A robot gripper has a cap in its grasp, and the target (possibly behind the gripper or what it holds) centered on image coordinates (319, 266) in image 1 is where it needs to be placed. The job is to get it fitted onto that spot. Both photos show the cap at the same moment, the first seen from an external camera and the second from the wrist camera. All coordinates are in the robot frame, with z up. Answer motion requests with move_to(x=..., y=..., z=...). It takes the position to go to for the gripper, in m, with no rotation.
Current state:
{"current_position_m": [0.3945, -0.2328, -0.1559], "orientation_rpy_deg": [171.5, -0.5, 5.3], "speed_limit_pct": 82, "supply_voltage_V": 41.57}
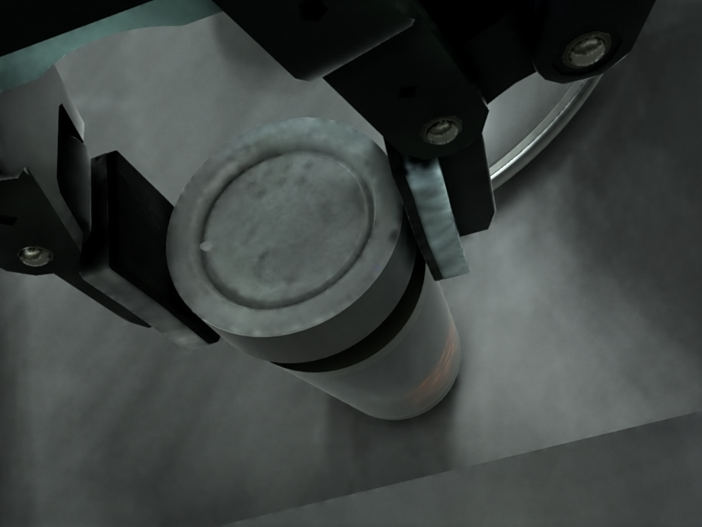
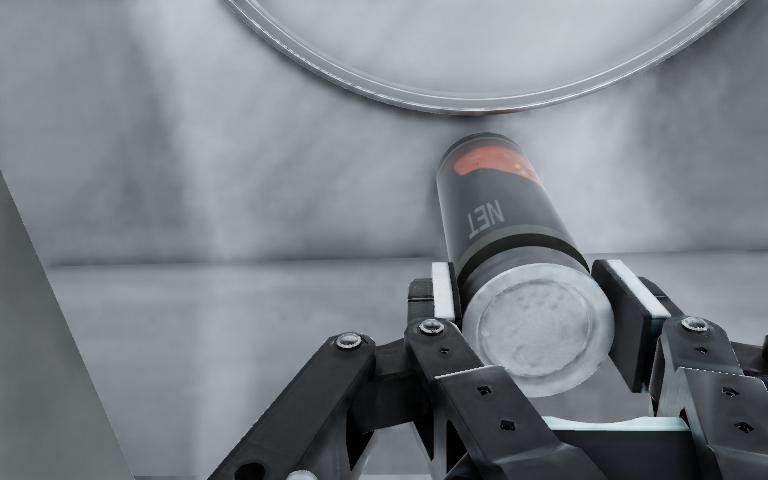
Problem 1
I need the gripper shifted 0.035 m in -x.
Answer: move_to(x=0.3595, y=-0.2328, z=-0.1559)
